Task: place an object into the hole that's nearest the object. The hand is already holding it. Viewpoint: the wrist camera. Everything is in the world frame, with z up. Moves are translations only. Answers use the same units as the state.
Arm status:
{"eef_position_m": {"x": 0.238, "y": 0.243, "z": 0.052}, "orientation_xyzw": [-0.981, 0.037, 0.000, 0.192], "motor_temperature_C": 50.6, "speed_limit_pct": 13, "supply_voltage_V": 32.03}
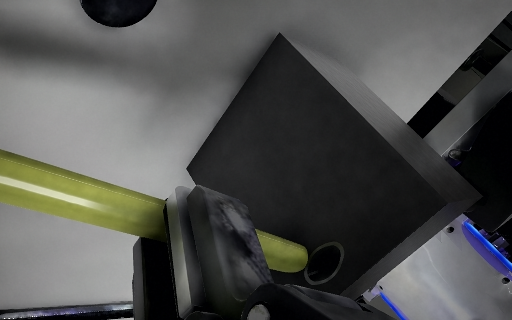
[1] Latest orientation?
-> [-0.981, 0.037, 0.000, 0.192]
